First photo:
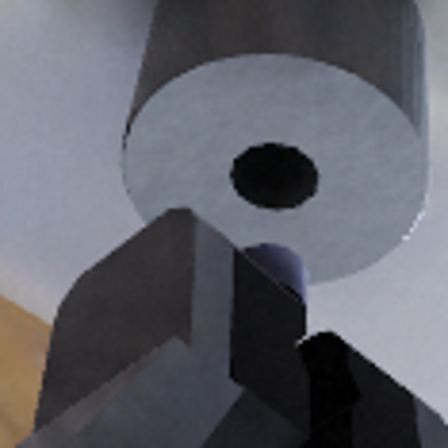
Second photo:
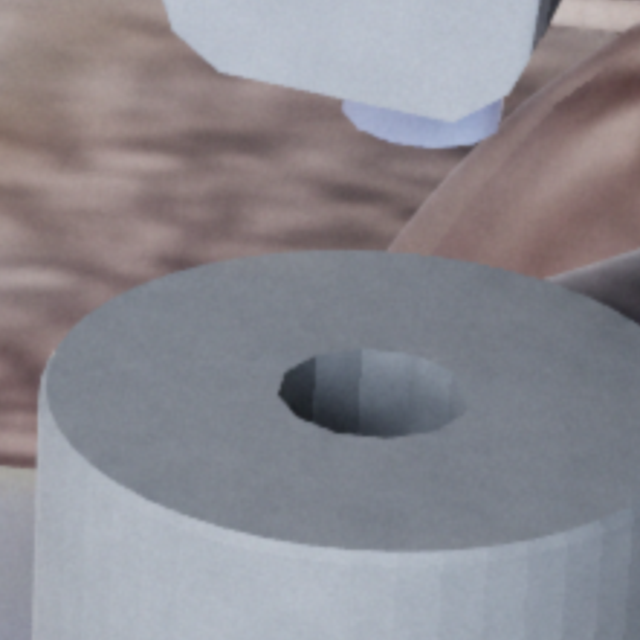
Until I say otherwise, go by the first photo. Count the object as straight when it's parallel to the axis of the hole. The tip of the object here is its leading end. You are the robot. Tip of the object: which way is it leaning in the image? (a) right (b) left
b
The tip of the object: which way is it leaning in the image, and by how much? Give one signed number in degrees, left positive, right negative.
2°
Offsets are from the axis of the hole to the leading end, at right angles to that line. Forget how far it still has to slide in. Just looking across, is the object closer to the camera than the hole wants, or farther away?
closer
